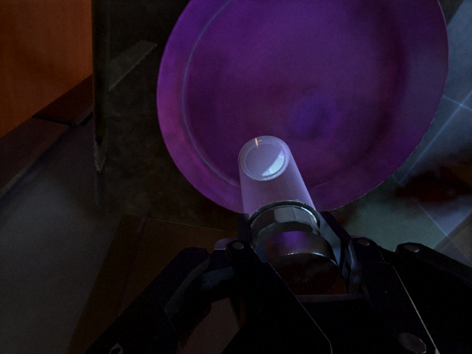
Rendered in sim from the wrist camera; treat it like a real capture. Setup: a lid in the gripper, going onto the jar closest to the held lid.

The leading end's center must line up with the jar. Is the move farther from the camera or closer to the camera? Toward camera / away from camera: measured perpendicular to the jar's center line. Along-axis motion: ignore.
closer
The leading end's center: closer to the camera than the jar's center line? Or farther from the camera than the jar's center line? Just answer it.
farther
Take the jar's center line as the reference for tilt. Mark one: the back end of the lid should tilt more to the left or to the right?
right
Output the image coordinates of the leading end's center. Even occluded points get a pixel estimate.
(290, 258)
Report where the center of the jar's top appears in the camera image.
(286, 243)
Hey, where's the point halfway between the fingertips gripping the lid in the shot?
(280, 227)
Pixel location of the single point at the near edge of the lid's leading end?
(283, 232)
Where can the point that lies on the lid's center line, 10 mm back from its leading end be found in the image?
(294, 275)
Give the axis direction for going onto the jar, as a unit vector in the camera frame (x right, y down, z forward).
[-0.05, -0.58, 0.81]
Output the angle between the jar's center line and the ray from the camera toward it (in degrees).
51
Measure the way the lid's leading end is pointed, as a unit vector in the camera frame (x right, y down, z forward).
[-0.03, -0.61, 0.79]
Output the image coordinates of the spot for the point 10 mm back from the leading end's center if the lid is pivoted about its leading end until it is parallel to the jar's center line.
(294, 275)
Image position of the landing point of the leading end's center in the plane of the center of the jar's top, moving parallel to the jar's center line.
(287, 246)
